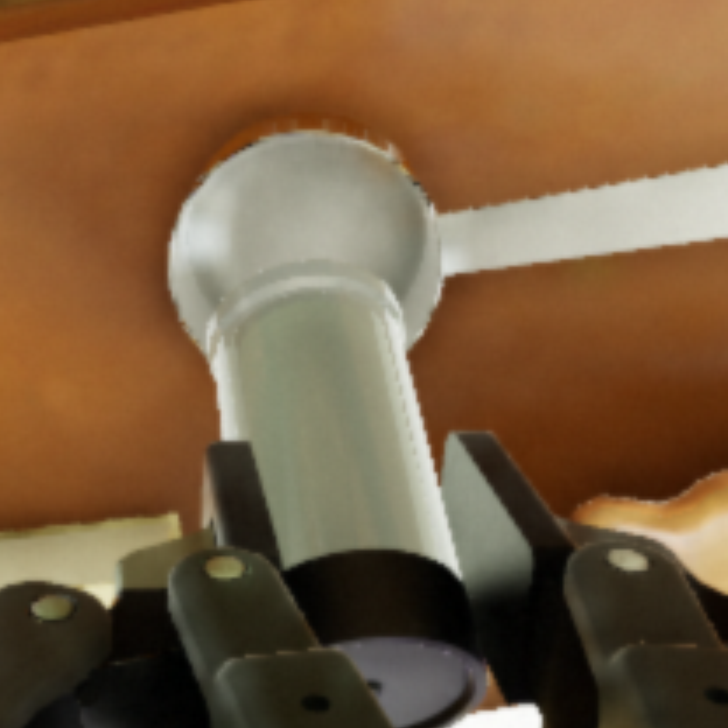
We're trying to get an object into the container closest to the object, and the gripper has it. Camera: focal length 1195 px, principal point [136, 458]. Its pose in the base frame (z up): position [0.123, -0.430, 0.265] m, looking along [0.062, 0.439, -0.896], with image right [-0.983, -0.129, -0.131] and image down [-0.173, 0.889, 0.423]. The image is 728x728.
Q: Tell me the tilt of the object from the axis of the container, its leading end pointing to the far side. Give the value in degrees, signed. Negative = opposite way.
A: -25
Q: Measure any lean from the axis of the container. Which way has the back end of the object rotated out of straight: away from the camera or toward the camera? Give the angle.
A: Away from the camera, 25°
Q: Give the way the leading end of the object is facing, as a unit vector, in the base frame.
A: [0.21, -0.39, -0.90]
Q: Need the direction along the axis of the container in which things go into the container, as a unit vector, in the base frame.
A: [0.00, 0.00, -1.00]
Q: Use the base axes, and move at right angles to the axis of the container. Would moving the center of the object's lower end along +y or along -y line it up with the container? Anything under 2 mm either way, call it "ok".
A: ok
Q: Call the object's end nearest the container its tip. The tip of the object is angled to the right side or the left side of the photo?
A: It is angled to the left side.
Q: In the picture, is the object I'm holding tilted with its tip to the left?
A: Yes
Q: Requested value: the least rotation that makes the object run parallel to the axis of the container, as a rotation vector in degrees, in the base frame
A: [23, 12, 0]
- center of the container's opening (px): [304, 269]
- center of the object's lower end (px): [303, 333]
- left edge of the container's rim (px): [172, 270]
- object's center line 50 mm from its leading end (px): [346, 574]
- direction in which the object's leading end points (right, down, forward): [-0.03, -0.76, 0.65]
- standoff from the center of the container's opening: 38.0 mm
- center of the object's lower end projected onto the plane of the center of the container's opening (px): [304, 270]
